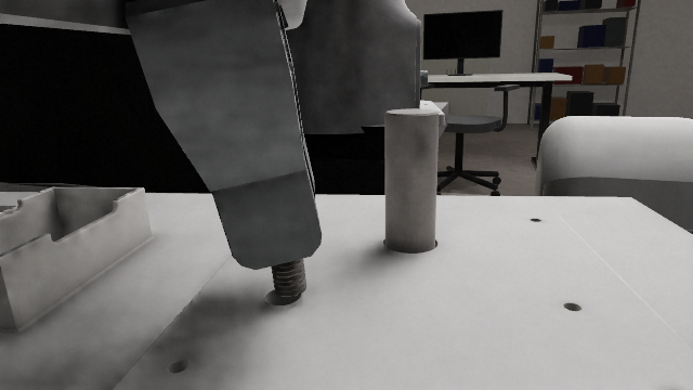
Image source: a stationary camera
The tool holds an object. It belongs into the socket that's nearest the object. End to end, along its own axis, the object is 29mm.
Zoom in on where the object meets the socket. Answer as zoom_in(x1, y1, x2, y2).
zoom_in(220, 250, 330, 360)
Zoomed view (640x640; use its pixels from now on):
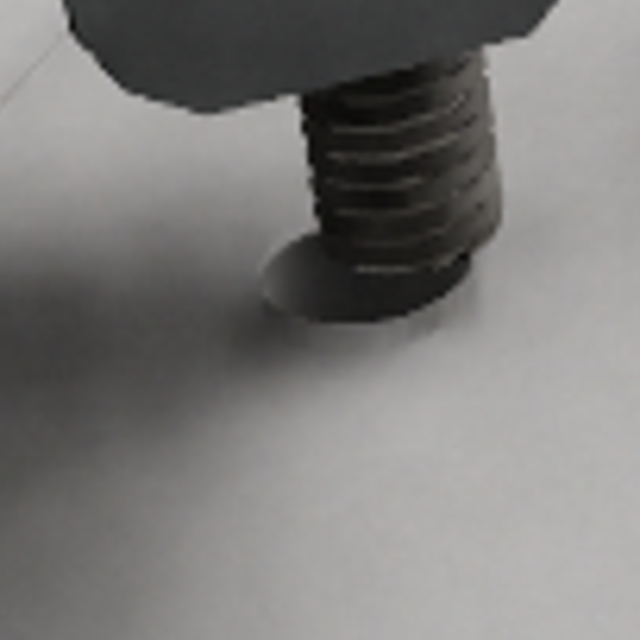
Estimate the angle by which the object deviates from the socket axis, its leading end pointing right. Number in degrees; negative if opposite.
+3.4
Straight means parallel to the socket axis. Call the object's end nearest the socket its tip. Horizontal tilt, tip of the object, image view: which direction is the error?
Right
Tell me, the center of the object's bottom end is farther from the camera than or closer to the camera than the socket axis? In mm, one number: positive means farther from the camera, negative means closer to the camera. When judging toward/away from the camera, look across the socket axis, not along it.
-1
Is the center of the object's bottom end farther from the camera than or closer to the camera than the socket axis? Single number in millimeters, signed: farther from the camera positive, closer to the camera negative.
-1
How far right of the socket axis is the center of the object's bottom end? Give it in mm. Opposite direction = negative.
+2
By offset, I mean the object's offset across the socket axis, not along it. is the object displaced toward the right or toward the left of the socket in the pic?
toward the right
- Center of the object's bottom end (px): x=412, y=230
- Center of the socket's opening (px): x=365, y=267
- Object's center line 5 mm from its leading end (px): x=398, y=125
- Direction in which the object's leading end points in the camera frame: [0.08, 0.95, 0.31]
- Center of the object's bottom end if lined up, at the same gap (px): x=362, y=227
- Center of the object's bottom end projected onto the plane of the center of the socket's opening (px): x=415, y=271
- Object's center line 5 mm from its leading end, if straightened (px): x=405, y=123
